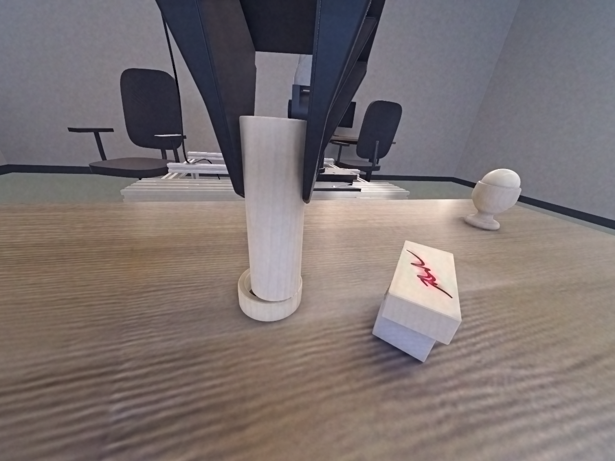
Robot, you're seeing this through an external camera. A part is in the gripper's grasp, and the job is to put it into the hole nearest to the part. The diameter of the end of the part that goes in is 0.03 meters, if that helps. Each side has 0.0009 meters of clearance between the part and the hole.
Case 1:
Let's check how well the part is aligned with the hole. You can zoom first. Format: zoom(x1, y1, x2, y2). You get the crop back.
zoom(120, 121, 460, 461)
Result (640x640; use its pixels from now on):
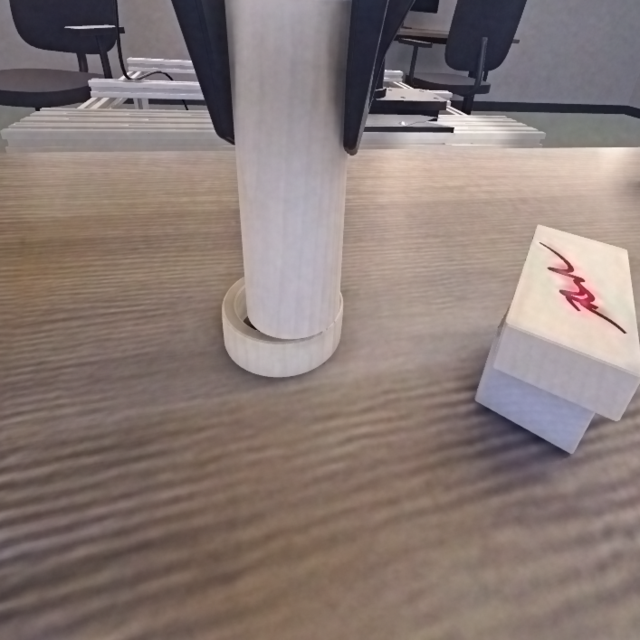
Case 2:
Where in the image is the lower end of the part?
(293, 306)
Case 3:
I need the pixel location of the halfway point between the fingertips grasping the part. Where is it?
(292, 145)
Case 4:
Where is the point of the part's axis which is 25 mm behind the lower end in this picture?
(293, 241)
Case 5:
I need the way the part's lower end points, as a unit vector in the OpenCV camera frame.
[-0.06, 0.90, 0.43]
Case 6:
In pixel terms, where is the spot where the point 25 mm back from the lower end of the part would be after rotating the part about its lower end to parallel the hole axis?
(295, 241)
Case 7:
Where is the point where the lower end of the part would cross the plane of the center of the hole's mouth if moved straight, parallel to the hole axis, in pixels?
(293, 316)
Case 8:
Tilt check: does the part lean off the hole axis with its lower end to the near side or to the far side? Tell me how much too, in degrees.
near side, 1°
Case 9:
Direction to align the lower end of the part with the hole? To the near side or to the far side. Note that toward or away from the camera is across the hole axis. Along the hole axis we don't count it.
far side
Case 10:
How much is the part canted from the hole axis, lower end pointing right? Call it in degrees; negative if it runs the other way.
+1
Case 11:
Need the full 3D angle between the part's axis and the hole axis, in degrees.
1°
